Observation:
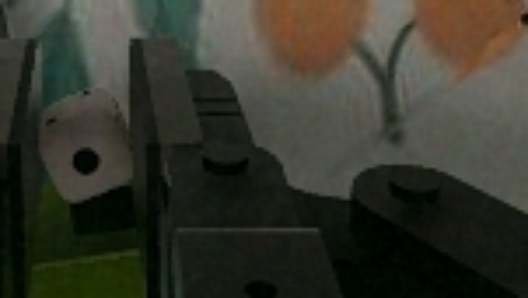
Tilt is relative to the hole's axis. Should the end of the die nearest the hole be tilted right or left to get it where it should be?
left
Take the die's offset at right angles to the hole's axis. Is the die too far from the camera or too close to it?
Too close to the camera, by 2.0 mm.
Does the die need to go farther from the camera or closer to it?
Farther from the camera, by 2.0 mm.
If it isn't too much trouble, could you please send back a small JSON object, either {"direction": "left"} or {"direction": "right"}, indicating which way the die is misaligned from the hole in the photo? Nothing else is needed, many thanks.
{"direction": "left"}
